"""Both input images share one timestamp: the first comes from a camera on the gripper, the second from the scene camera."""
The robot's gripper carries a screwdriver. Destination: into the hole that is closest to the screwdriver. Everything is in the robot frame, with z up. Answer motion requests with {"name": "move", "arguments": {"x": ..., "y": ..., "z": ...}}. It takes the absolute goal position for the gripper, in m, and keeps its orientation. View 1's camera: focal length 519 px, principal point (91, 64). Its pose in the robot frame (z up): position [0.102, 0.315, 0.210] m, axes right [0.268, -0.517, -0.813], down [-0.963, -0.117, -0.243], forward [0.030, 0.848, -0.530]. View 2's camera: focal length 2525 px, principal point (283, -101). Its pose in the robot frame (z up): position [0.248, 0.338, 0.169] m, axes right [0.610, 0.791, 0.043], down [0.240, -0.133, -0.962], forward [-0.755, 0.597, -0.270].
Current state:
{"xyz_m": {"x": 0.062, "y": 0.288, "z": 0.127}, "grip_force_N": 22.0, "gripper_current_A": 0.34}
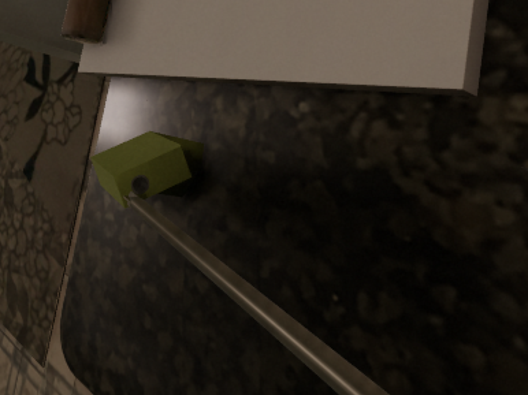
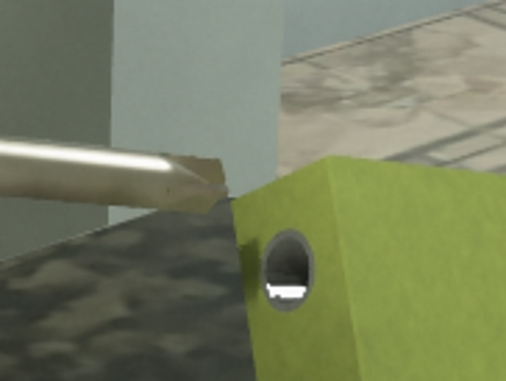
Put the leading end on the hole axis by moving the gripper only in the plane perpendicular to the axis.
{"name": "move", "arguments": {"x": 0.067, "y": 0.286, "z": 0.121}}

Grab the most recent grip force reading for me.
22.0 N
